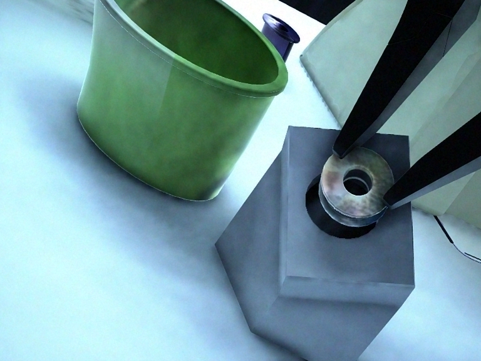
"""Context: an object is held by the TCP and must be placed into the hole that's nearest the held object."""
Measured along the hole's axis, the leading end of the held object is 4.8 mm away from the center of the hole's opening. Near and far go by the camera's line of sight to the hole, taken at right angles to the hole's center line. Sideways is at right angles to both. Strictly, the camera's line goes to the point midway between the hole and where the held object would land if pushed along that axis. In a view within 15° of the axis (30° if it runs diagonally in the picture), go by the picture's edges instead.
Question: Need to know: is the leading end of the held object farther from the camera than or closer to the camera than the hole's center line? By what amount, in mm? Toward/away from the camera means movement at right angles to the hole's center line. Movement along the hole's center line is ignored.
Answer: Farther, 2 mm

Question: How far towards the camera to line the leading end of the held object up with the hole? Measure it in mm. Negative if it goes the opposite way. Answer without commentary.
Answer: 2

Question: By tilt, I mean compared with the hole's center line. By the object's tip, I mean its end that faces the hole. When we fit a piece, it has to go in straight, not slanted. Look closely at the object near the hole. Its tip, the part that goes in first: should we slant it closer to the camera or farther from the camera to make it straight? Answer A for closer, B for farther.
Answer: A
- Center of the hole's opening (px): (343, 203)
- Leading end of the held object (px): (353, 192)
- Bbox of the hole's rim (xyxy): [305, 168, 381, 238]
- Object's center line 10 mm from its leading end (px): (360, 182)
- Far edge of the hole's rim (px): (357, 172)
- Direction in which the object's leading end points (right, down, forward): [-0.09, 0.31, 0.95]
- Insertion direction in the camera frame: [-0.10, 0.44, 0.89]
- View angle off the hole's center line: 28°
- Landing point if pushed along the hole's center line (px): (350, 199)
